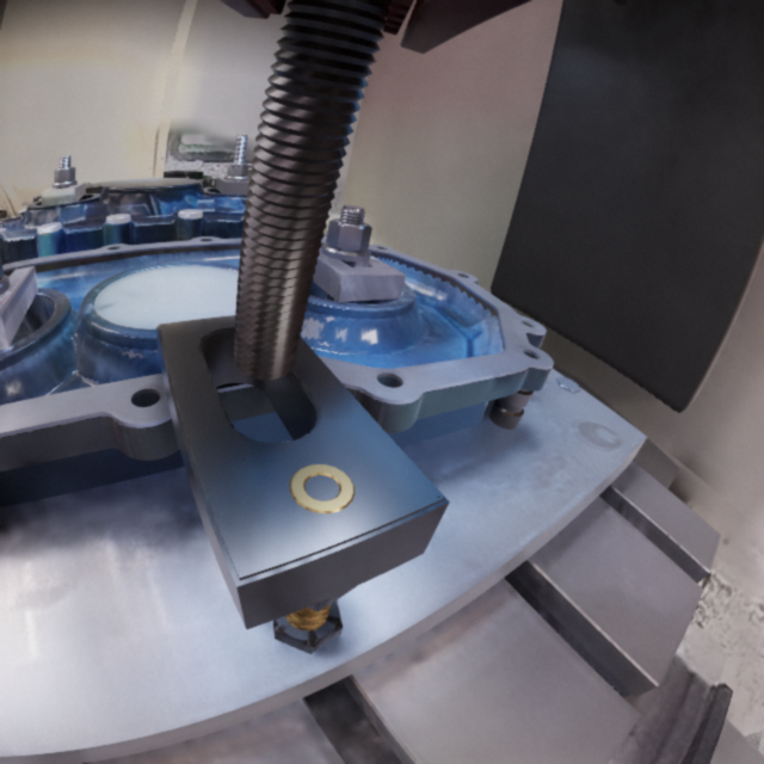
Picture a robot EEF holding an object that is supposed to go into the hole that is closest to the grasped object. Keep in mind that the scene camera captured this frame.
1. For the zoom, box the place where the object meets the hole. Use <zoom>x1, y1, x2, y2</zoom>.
<zoom>40, 30, 470, 460</zoom>
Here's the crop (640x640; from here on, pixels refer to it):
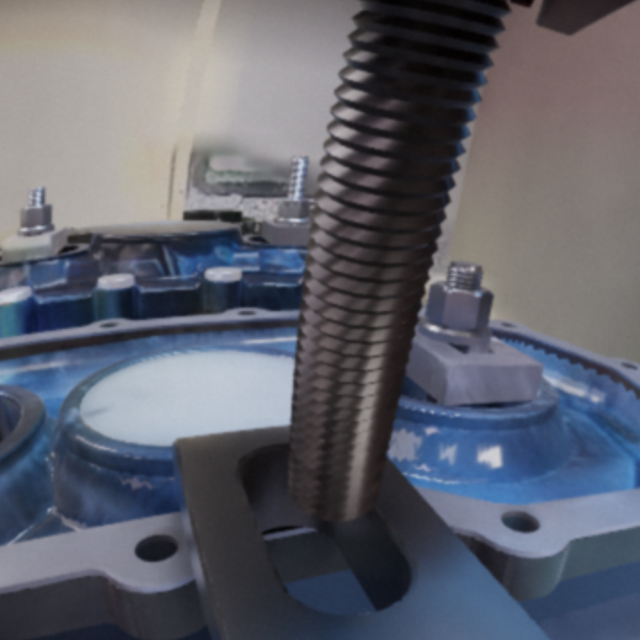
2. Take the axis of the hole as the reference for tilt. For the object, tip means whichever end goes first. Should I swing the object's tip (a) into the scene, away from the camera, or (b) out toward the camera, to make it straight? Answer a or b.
b
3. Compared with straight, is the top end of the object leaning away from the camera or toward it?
Toward
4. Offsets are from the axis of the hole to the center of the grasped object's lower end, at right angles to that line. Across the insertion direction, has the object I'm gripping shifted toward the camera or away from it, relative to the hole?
It has shifted away from the camera.
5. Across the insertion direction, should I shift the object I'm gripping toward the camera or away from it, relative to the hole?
I should shift it toward the camera.
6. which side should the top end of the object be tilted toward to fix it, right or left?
left
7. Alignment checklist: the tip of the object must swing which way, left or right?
right
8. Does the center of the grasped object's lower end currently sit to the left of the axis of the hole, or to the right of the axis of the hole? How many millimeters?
2.8 mm right
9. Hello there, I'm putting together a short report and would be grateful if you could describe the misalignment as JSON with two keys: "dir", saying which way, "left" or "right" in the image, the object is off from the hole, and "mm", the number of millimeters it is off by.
{"dir": "right", "mm": 2.8}
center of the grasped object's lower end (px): [333, 485]
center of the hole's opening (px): [315, 513]
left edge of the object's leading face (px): [287, 482]
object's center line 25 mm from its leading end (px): [351, 354]
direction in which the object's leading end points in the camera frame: [-0.30, 0.63, 0.72]
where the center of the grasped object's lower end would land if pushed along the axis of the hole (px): [332, 509]
